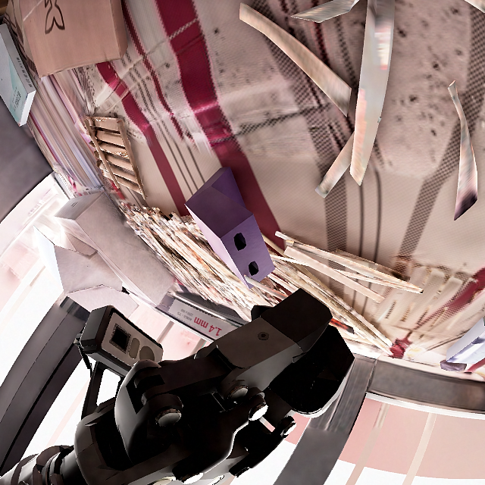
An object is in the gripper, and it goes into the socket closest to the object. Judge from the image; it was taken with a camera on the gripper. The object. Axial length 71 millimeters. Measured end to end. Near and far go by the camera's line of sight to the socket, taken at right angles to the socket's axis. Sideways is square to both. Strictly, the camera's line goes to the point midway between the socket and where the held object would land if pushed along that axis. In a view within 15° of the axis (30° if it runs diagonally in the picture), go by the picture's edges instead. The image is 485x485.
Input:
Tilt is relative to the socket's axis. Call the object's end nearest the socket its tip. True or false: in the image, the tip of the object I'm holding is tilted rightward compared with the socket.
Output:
False
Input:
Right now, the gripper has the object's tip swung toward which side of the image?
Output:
Left
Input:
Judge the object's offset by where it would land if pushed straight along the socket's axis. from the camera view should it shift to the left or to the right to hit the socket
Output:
to the right
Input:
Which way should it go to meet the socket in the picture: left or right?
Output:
Right
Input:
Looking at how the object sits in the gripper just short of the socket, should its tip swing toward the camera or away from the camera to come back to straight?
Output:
Its tip should swing 4.9° toward the camera.
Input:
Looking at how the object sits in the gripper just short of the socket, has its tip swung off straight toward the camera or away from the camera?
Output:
Its tip has swung 4.9° away from the camera.
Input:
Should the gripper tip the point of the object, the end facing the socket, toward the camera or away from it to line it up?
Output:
Toward the camera
